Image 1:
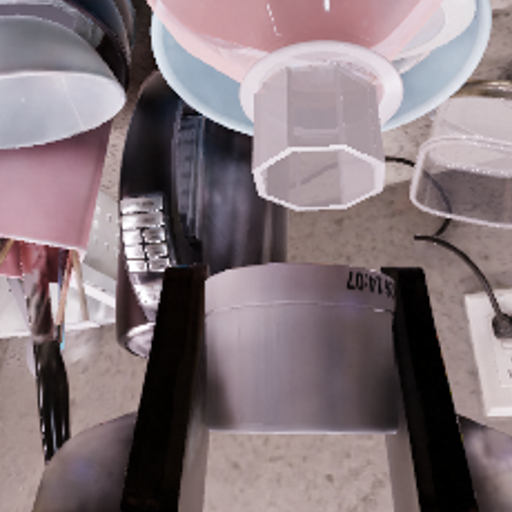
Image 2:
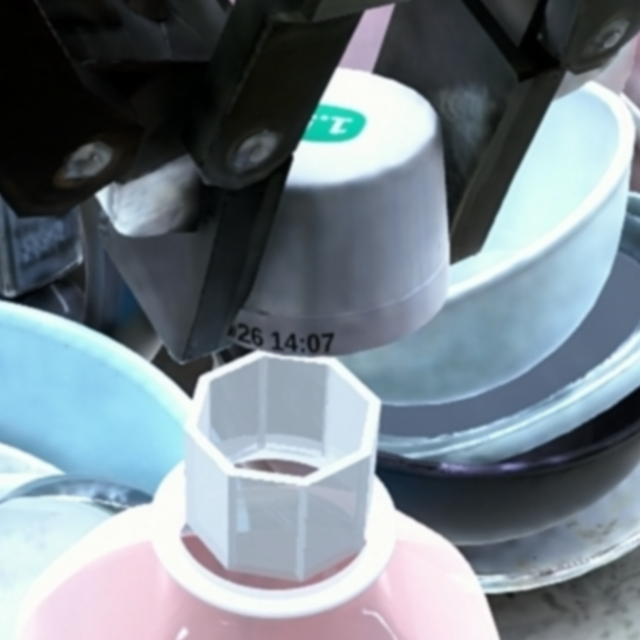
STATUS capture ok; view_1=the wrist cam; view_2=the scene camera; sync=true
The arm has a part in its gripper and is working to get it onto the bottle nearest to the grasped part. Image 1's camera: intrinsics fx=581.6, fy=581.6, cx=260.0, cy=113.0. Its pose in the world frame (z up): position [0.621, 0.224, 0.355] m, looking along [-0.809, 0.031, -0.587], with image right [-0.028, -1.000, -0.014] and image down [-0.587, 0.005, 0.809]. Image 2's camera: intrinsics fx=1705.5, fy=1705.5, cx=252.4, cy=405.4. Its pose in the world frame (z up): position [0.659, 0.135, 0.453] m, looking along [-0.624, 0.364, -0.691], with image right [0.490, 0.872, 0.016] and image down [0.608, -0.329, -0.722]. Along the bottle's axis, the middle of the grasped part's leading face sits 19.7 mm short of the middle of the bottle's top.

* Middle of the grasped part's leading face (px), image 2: (318, 285)
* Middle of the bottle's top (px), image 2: (283, 413)
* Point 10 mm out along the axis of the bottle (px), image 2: (285, 355)
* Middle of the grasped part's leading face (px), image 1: (299, 284)

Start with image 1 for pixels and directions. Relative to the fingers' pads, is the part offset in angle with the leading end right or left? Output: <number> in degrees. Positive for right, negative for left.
0

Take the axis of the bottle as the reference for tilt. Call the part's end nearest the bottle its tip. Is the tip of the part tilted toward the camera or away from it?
toward

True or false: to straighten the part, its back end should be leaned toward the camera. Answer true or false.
true
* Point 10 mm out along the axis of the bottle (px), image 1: (321, 230)
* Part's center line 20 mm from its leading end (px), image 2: (312, 136)
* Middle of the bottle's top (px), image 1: (319, 181)
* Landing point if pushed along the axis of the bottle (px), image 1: (296, 181)
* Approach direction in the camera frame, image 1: [0.01, -0.81, 0.59]
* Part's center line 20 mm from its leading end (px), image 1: (302, 419)
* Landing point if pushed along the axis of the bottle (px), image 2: (311, 403)

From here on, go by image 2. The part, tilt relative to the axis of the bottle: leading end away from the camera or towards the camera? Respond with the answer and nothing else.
Towards

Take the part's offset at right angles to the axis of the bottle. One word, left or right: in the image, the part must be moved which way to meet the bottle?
left

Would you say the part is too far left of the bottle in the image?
No

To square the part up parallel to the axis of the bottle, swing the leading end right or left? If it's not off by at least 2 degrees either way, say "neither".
Left

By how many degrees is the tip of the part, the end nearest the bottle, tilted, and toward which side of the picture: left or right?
5° to the right
